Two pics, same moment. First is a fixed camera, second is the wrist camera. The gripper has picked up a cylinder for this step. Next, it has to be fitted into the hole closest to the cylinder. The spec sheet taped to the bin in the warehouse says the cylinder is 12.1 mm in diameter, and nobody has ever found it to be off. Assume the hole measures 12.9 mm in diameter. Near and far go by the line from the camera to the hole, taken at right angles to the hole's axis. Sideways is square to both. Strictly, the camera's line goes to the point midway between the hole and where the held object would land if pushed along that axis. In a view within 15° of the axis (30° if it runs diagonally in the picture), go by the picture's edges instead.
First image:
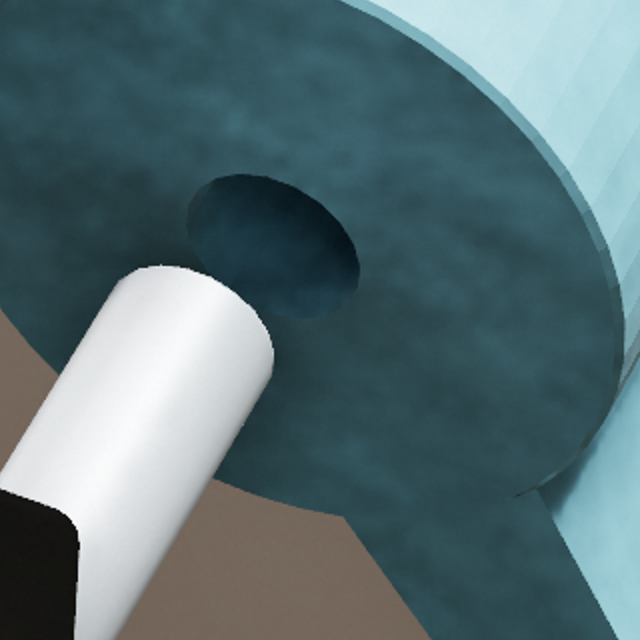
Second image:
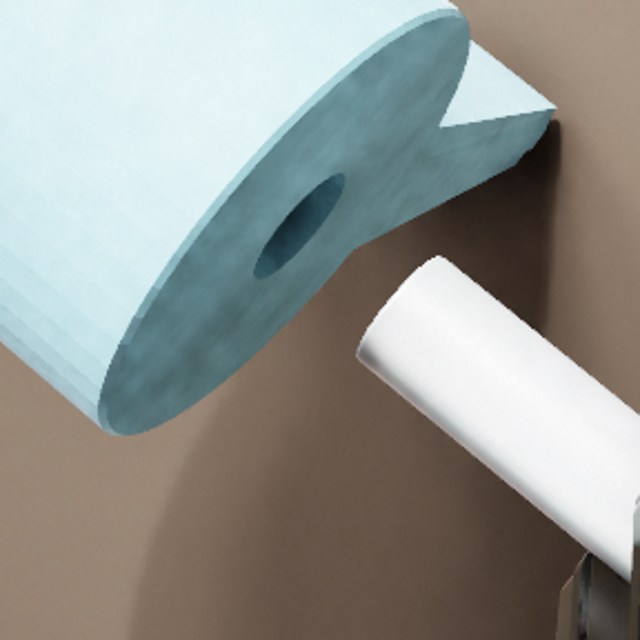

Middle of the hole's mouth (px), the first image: [272, 246]
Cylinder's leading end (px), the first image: [192, 331]
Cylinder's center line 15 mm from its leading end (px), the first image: [103, 481]
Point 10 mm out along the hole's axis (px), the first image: [215, 341]
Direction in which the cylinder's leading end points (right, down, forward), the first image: [0.37, -0.65, 0.67]
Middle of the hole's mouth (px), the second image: [300, 226]
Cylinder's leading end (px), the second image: [398, 305]
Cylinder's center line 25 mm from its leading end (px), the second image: [608, 477]
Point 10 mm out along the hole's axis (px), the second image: [379, 291]
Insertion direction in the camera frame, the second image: [-0.78, -0.61, 0.14]
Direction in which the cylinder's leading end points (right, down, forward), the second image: [-0.78, -0.61, 0.14]
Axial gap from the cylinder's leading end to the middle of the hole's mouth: 12.8 mm
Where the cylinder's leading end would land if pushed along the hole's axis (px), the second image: [294, 220]
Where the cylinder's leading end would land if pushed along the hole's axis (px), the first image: [267, 209]
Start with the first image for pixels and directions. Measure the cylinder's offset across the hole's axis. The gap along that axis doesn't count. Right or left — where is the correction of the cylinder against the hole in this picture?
Right
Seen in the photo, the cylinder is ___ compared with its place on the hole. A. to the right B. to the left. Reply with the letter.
B
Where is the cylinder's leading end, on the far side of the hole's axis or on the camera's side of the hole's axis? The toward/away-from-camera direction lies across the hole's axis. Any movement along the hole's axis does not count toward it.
Camera's side
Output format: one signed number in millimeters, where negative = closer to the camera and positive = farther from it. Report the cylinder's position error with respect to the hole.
-3.0
